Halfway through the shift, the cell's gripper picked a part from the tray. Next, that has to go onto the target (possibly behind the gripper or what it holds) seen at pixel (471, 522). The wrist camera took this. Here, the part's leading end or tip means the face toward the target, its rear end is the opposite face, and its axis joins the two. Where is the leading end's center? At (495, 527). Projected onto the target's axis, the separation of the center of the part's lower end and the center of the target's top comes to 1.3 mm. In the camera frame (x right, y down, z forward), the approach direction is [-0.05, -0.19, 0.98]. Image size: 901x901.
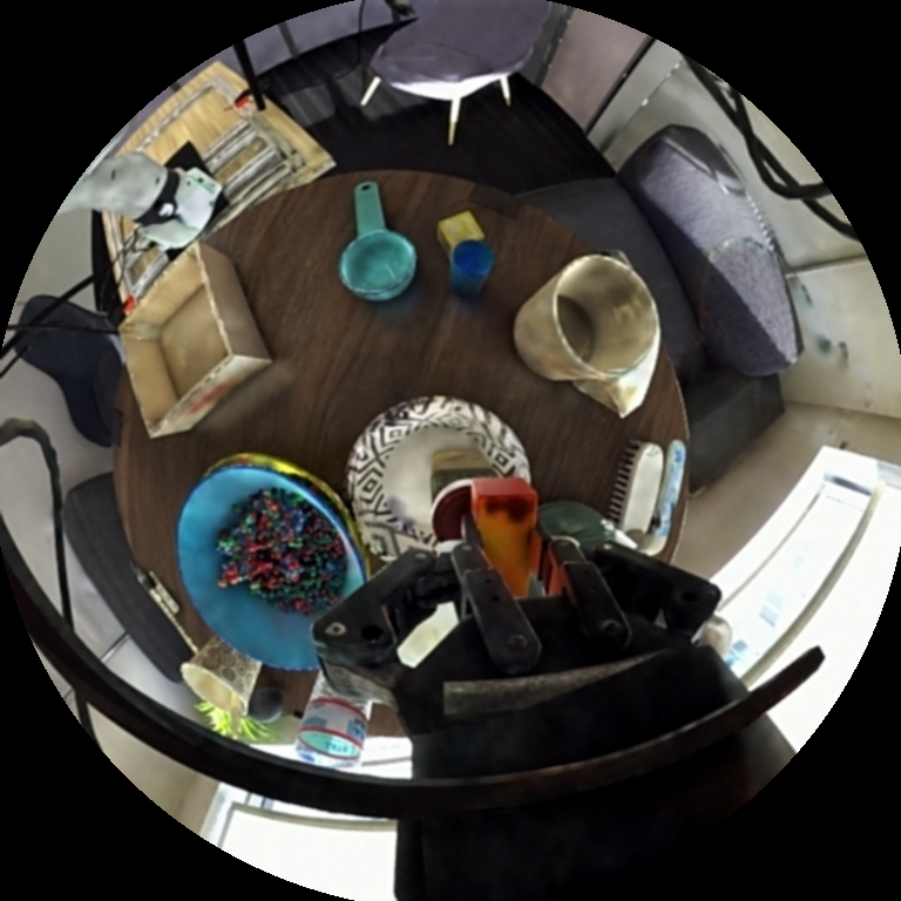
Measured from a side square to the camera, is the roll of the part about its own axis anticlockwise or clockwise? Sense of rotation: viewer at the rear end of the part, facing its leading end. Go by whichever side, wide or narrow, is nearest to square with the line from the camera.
clockwise

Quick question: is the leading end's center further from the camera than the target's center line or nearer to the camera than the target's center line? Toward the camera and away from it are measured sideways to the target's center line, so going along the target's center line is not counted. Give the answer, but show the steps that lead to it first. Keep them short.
Leading end at (495, 527), target at (471, 522)
Gap along the axis ≈ 1.3 mm
Pushed straight on, it lands at (495, 526)
Its miss has a component of 12.1 px further from the camera
Scale that way ≈ 1.58 px/mm
Offset = 12.1 / 1.58 = 7.7 mm
Answer: further

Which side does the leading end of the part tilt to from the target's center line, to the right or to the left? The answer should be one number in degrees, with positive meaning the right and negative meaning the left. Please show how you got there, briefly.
Leading end at (495, 527)
20 mm back along its center line: (501, 543)
If it were straight, that would be at (502, 543)
The difference has a component of 0.9 px to the left
At about 1.96 px/mm, that's 0.9 / 1.96 = 0.5 mm
Its rear end leans asin(0.5 / 20) = 1° that way, so its leading end points to the right
Answer: 1
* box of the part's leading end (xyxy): [470, 476, 523, 571]
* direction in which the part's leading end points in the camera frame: [-0.02, -0.20, 0.98]
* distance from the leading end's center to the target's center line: 14.4 mm
